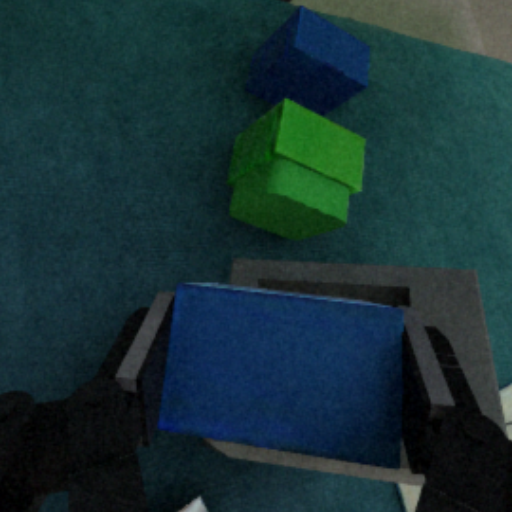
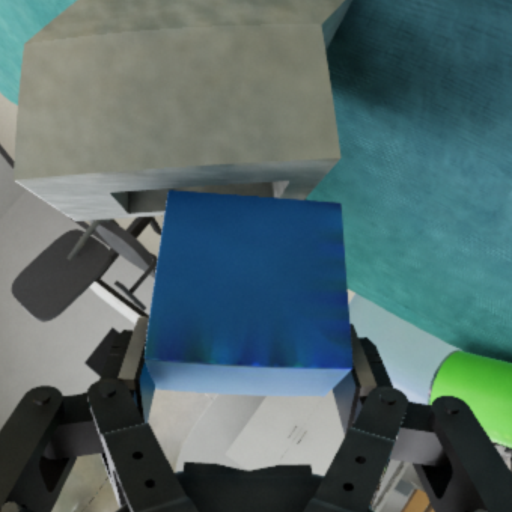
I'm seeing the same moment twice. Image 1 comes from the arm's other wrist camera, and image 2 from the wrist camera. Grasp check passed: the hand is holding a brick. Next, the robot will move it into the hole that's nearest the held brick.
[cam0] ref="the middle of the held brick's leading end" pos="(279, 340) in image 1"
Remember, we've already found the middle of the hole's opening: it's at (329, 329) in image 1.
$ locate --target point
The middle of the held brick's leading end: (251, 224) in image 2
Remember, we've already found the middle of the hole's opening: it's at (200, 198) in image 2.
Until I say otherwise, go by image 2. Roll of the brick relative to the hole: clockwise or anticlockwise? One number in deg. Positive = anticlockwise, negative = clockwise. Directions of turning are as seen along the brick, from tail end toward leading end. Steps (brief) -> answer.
Across its leading end, its midline runs from (170, 218) to (330, 230)
Matched to the hole, that would run from (170, 220) to (331, 228)
So it's rolled about 2° clockwise
So: -2
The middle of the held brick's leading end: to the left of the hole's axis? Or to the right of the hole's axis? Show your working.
Leading end at (251, 224), hole at (200, 198)
Gap along the axis ≈ 14.0 mm
Pushed straight in, it lands at (248, 189)
Its miss has a component of 48.0 px to the right
Scale that way ≈ 2.47 px/mm
Offset = 48.0 / 2.47 = 19.4 mm
So: Right
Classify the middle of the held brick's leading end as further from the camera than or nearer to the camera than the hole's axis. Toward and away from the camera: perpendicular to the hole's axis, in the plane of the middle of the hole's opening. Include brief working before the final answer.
Image 2: leading end at (251, 224), hole at (200, 198)
Image 1: leading end at (279, 340), hole at (329, 329)
Let g be the gap along the axis, d the offset away from image 2's camera, and s the offset to the right in image 2
s ≈ 19.4 mm
In image 2 it looks 11.3 mm out along the axis: 0.98 g + 0.21 d - 0.01 s = 11.3
In image 1 it looks -3.7 mm out along the axis: 0.33 g + 0.94 d + 0.05 s = -3.7
Solving: g = 13.8 mm, d = -9.8 mm
So: Nearer
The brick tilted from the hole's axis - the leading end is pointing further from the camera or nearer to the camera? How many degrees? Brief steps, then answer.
If it were straight, the brick would be seen about 81° from end-on
It's seen about 57° from end-on
Its tail end leans 81 - 57 = 24° nearer to the camera, so its leading end points further from the camera
So: Further, 24°
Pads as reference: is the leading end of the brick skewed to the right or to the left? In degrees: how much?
0°
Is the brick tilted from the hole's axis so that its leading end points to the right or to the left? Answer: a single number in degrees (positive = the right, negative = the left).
6
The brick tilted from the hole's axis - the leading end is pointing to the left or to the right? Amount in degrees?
Right, 6°
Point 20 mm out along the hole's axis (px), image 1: (327, 312)
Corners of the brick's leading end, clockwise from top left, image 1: (207, 282), (362, 300), (357, 403), (195, 380)
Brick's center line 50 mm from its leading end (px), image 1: (278, 360)
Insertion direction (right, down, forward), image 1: [0.19, 0.62, 0.76]
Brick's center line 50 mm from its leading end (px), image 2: (248, 346)
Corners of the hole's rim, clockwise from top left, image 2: (109, 192), (290, 180), (275, 203), (128, 213)
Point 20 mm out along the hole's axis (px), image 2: (204, 246)
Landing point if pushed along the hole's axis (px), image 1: (282, 351)
